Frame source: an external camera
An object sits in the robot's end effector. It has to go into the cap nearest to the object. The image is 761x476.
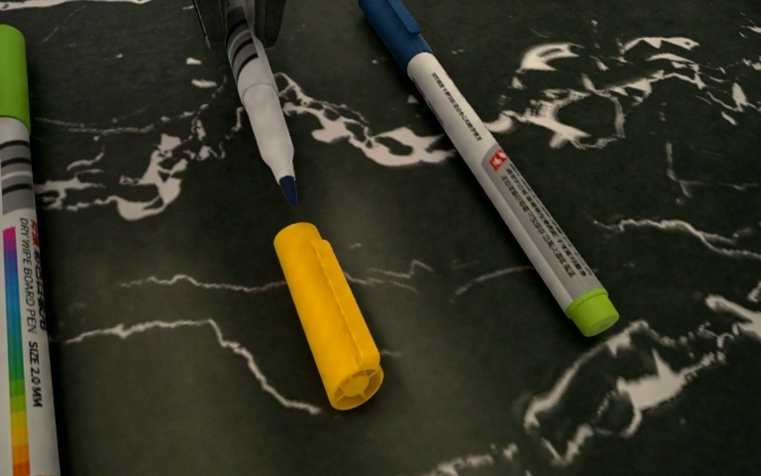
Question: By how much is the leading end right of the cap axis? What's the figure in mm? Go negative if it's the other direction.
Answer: 2.6

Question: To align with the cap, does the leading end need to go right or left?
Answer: left

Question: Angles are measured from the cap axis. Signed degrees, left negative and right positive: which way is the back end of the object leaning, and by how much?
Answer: +4°

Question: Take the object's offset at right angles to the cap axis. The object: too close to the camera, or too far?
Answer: Too close

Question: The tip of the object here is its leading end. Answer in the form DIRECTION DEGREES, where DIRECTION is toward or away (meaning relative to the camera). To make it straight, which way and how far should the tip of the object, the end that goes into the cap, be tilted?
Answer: toward 2

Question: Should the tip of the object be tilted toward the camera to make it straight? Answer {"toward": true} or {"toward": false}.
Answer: {"toward": true}

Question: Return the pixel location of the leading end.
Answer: (294, 205)

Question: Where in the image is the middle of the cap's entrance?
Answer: (295, 237)

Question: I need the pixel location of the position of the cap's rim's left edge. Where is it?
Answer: (277, 245)

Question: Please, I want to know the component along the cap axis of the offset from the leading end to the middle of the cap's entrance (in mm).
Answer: 2.3 mm

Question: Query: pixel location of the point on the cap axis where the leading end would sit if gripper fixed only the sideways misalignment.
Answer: (292, 230)

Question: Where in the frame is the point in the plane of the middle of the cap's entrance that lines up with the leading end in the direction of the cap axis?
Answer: (297, 212)
